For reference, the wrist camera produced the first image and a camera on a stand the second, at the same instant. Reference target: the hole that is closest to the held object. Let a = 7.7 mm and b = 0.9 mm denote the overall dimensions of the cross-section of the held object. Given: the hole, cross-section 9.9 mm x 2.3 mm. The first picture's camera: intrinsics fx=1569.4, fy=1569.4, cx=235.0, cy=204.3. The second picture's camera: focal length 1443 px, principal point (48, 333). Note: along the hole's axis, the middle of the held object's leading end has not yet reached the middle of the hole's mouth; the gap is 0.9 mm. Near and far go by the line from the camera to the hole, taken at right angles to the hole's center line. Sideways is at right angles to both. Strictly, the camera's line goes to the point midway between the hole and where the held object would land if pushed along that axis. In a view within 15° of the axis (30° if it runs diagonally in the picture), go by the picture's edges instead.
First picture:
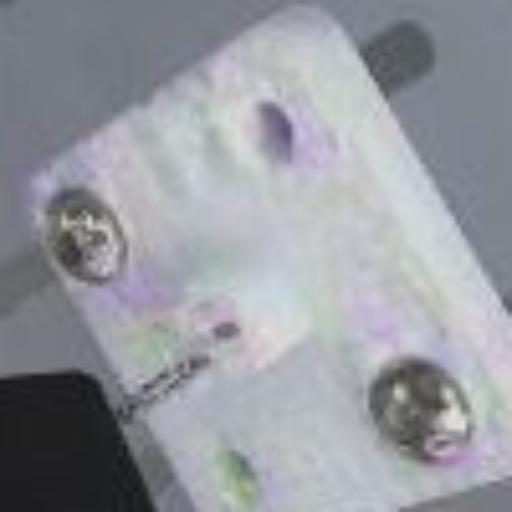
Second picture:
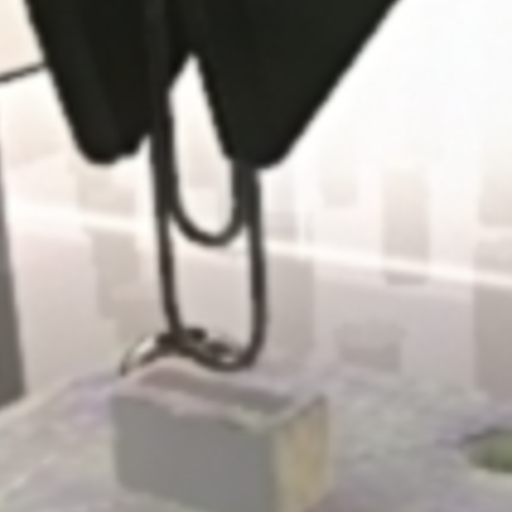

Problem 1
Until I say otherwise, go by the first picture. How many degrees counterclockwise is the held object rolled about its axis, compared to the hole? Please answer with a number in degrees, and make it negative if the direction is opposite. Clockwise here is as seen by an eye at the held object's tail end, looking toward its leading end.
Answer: -3
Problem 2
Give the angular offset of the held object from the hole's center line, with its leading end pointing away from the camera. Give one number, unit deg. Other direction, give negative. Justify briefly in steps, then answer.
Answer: Leading end at (199, 360)
10 mm back along its center line: (117, 418)
If it were straight, that would be at (117, 418)
The difference has a component of 0.5 px toward the camera
At about 7.84 px/mm, that's 0.5 / 7.84 = 0.1 mm
Its tail end leans asin(0.1 / 10) = 1° that way, so its leading end points away from the camera
Answer: 1
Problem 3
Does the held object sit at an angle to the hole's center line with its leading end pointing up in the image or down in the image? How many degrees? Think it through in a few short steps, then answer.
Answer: Leading end at (199, 360)
10 mm back along its center line: (117, 418)
If it were straight, that would be at (117, 418)
The difference has a component of 0.4 px up in the image
At about 13.15 px/mm, that's 0.4 / 13.15 = 0.0 mm
Its tail end leans asin(0.0 / 10) = 0° that way
Answer: 0 degrees
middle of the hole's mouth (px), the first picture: (202, 348)
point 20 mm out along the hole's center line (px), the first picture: (28, 470)
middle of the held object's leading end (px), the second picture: (218, 372)
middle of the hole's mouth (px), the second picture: (213, 390)
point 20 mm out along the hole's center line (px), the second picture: (189, 52)
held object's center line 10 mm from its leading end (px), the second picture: (205, 210)
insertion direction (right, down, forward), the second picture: [0.11, 0.93, 0.35]
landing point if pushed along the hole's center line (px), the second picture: (219, 386)
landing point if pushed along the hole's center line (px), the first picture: (206, 355)
